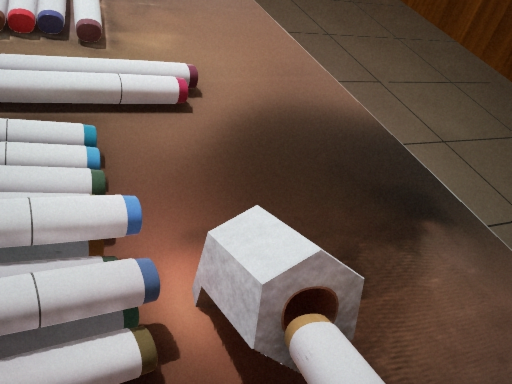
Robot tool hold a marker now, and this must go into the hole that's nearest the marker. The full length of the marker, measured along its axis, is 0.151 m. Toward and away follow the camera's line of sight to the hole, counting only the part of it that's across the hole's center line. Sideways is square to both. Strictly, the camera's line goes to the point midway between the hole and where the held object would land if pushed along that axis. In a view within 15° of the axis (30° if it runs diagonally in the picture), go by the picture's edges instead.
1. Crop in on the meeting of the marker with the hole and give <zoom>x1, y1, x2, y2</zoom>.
<zoom>220, 234, 370, 384</zoom>
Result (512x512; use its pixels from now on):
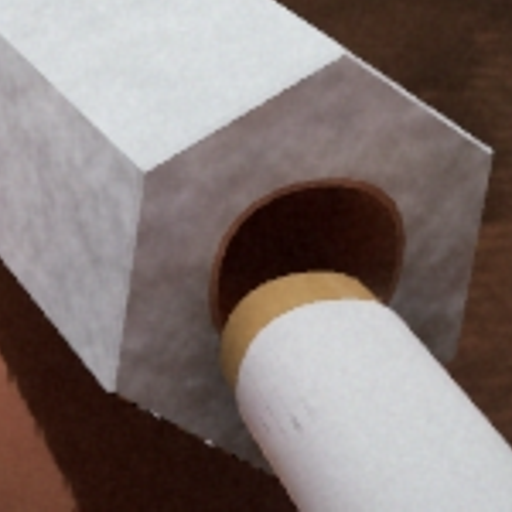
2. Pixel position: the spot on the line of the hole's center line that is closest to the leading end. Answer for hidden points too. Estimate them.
[320, 280]
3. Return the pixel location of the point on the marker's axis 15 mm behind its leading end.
[372, 438]
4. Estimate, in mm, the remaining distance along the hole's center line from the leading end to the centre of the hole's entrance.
1.9 mm
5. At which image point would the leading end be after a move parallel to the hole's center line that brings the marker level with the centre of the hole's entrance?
[283, 320]
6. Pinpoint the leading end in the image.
[294, 331]
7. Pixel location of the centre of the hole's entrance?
[309, 270]
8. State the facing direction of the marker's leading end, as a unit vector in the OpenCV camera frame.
[-0.33, -0.35, 0.88]
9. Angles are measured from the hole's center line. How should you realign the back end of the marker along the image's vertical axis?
Tilt it up
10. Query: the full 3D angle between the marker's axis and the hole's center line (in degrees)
7 degrees
